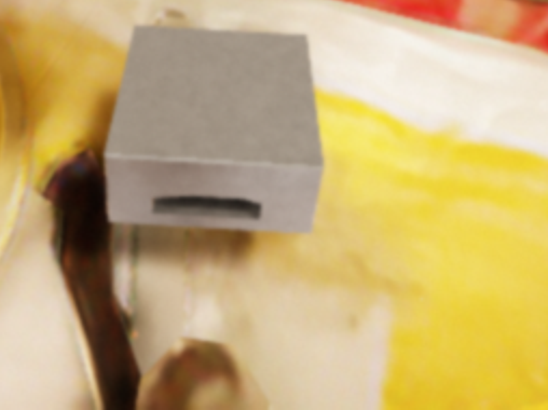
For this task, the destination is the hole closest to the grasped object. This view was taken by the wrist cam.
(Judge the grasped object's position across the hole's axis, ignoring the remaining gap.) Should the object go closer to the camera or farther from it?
Farther

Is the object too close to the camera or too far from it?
Too close

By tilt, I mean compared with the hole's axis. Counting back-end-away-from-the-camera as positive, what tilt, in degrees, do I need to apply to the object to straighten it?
22 degrees

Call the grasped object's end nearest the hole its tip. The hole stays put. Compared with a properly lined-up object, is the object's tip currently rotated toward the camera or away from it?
The tip is rotated 22° away from the camera.

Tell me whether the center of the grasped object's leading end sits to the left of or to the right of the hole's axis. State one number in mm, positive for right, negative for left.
0.8
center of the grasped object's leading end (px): (204, 344)
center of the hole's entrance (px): (206, 206)
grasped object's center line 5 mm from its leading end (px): (203, 374)
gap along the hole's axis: 22.5 mm
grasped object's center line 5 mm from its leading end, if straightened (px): (202, 384)
